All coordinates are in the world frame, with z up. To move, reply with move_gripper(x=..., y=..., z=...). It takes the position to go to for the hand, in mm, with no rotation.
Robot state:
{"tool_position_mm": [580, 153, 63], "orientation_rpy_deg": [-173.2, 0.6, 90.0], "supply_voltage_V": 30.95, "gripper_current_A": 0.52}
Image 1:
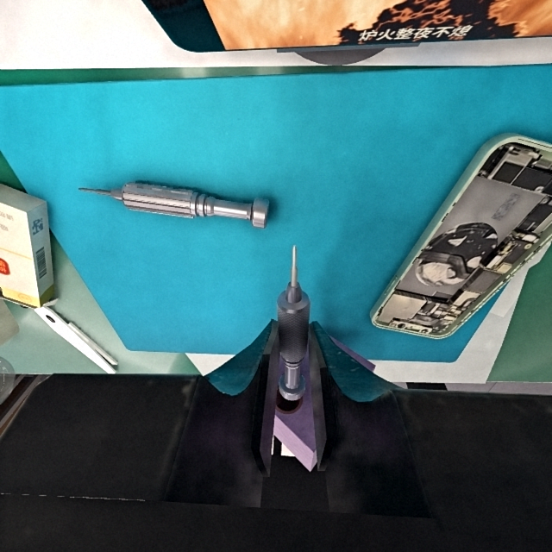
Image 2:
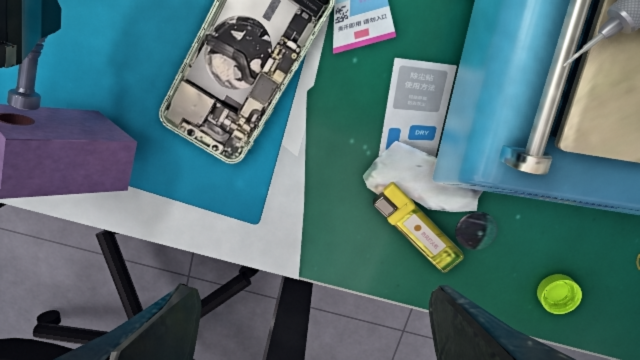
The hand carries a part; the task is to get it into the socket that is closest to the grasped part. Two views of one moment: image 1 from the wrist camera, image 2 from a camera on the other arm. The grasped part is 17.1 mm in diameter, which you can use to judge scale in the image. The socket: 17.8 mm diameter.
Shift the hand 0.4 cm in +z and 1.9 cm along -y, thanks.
move_gripper(x=580, y=134, z=67)
